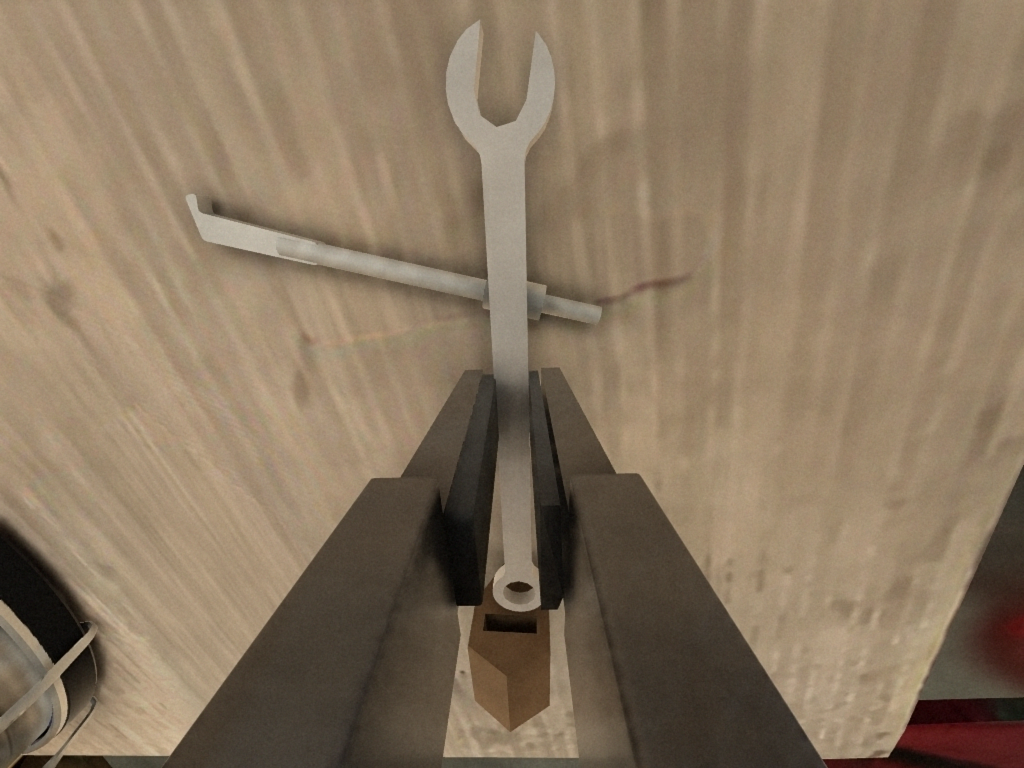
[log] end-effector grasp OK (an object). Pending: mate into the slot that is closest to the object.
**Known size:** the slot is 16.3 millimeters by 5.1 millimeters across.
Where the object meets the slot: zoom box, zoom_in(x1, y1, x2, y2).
zoom_in(420, 440, 670, 690)
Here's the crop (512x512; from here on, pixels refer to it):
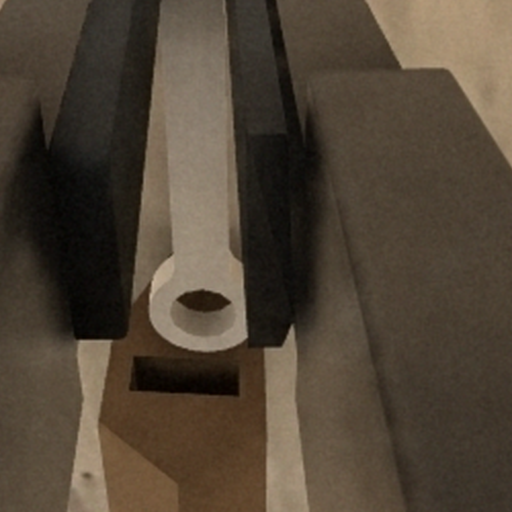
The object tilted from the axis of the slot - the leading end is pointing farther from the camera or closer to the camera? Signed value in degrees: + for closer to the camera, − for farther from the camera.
2
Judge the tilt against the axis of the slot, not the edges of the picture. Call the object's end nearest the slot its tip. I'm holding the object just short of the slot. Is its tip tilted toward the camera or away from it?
Toward the camera.
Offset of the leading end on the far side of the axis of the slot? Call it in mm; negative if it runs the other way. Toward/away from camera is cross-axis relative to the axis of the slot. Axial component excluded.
-1.9
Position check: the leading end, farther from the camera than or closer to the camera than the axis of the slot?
closer
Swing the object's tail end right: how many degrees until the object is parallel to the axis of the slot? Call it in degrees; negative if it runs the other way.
0
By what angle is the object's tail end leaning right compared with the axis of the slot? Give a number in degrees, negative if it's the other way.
0
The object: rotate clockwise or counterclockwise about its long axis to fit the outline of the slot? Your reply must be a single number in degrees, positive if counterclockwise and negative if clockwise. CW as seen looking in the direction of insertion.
-1
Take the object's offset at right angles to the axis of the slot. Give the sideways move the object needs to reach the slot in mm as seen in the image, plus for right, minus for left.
-3.2 mm
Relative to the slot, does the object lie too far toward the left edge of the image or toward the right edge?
It lies too far toward the right edge.
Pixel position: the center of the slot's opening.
(184, 375)
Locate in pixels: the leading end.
(205, 338)
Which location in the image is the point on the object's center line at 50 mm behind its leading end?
(191, 37)
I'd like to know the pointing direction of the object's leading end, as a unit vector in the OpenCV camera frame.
[0.04, 0.93, 0.36]
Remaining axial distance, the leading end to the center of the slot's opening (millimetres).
10.9 mm
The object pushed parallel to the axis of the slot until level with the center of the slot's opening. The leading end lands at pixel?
(207, 387)
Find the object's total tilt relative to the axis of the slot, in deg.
2°
